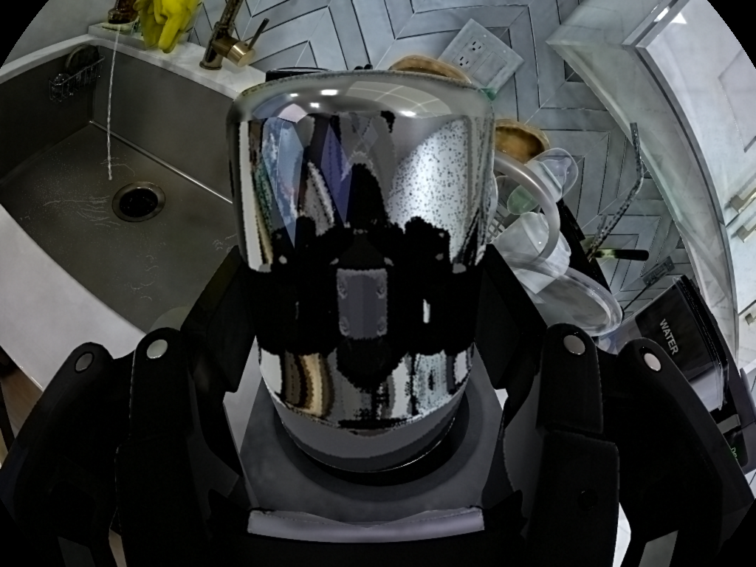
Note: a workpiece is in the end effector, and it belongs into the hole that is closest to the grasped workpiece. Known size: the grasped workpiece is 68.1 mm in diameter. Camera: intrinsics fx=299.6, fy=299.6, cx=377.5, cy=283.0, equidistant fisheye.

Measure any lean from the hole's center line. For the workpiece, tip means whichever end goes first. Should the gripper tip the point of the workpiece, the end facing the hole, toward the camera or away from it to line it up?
Toward the camera

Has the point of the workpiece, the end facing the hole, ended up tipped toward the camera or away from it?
Away from it

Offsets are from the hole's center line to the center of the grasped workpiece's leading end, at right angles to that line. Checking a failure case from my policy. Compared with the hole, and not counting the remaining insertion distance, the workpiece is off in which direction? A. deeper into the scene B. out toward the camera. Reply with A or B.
A

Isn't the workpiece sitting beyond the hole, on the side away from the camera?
Yes

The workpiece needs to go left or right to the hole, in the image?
Right

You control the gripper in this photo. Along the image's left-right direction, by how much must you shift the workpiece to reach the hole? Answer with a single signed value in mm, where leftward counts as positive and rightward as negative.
-4.3 mm
